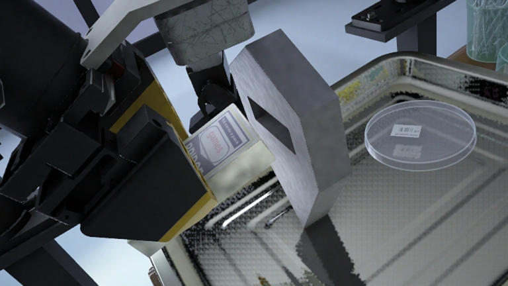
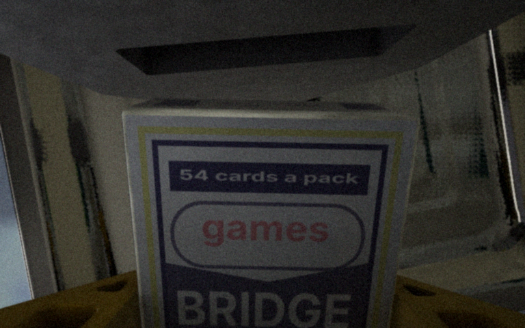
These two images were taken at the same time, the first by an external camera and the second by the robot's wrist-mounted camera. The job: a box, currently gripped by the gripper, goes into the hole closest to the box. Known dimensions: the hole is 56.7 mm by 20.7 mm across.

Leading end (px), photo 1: [253, 128]
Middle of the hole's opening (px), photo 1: [269, 123]
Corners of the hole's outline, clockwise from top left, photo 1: [246, 95], [288, 128], [296, 155], [255, 119]
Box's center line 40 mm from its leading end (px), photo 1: [204, 166]
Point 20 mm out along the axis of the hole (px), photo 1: [243, 138]
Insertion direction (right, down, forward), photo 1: [0.86, -0.47, 0.21]
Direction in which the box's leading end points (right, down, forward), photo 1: [0.79, -0.61, -0.03]
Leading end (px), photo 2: [269, 104]
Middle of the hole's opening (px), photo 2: [265, 53]
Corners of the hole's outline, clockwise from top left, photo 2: [112, 49], [420, 23], [380, 55], [147, 75]
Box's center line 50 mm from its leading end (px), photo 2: [264, 307]
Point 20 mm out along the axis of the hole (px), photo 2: [274, 146]
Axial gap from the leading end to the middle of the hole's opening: 11.4 mm
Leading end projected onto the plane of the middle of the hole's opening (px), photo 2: [265, 49]
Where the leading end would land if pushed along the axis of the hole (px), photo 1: [268, 120]
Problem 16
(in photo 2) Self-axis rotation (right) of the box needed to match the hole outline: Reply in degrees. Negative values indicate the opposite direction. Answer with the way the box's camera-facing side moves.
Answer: +2
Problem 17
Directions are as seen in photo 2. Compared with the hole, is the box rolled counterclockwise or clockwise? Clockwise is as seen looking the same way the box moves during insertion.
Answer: Counterclockwise
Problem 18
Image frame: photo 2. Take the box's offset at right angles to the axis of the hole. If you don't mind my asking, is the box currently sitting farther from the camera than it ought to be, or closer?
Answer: closer
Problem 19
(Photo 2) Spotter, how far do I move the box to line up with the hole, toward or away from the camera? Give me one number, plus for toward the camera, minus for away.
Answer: -2.5 mm
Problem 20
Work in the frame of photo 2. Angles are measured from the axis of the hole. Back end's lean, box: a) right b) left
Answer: b
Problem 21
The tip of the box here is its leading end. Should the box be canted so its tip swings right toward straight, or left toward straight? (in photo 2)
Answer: Left
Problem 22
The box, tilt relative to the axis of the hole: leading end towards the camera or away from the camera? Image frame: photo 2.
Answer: Towards
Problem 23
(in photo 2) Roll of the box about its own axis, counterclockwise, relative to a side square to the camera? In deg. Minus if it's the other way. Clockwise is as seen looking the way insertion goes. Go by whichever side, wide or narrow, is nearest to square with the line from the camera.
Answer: -1
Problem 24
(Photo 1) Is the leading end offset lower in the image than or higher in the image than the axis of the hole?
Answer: Higher
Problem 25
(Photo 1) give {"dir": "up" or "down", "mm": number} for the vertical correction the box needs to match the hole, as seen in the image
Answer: {"dir": "down", "mm": 2.1}
